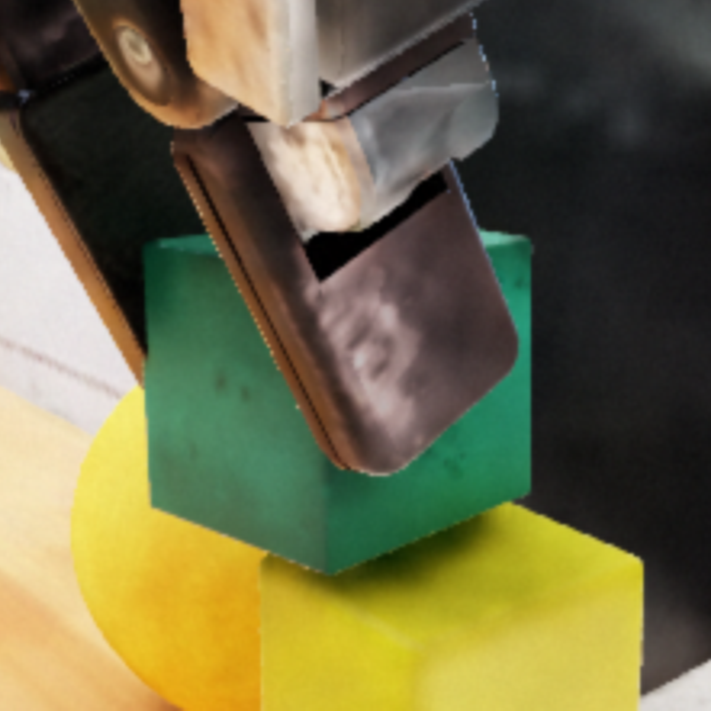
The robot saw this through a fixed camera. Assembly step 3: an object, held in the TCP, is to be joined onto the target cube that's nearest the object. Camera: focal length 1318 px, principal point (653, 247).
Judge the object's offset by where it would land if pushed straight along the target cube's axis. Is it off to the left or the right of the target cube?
left

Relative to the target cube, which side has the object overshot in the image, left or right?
Left

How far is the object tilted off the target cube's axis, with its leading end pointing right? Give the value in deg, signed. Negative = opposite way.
1

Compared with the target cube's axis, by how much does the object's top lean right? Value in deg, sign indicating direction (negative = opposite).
-1

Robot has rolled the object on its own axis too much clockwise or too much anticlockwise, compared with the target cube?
anticlockwise

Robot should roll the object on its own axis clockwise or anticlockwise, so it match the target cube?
clockwise

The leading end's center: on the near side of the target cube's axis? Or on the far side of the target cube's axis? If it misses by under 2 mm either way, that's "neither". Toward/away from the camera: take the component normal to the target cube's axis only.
far side

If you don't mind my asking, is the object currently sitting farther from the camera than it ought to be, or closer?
farther
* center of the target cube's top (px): (453, 552)
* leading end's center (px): (344, 501)
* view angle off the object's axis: 70 degrees
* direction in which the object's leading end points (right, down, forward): [-0.02, 0.99, 0.17]
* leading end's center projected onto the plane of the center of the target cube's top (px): (344, 524)
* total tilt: 1 degree
